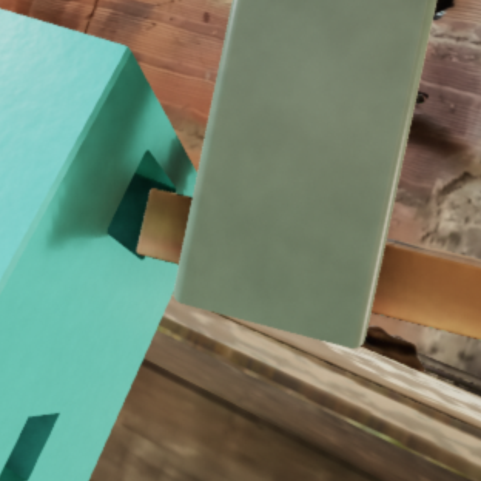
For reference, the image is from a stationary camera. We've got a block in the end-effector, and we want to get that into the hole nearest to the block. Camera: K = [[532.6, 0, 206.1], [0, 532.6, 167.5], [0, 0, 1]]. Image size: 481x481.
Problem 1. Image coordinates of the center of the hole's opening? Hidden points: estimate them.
(145, 209)
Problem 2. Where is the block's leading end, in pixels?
(151, 220)
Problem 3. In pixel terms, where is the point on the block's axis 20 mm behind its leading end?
(272, 249)
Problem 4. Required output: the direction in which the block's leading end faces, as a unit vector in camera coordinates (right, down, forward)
[-0.96, -0.21, 0.20]
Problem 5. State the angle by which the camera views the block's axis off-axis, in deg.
74
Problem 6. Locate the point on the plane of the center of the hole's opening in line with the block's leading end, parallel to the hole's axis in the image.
(121, 207)
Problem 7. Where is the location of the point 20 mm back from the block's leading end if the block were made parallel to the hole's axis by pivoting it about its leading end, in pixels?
(266, 266)
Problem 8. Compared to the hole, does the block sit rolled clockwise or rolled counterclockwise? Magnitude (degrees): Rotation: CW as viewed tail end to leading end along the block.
15° counterclockwise
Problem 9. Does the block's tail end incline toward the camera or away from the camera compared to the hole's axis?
Away
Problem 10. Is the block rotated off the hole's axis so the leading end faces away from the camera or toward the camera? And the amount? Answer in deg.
5° toward
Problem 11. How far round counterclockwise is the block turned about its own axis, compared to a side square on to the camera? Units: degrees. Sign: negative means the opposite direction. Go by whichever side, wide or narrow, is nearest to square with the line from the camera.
4
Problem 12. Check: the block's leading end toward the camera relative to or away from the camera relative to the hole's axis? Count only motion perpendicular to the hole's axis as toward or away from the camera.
Toward
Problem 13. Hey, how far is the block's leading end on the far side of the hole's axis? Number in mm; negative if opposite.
-9.7
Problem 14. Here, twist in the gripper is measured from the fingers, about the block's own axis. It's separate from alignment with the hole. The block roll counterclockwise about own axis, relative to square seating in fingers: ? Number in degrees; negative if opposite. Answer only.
1
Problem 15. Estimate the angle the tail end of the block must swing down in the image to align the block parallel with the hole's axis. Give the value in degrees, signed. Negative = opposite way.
8
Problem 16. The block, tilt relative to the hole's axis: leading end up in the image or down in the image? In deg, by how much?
8° down
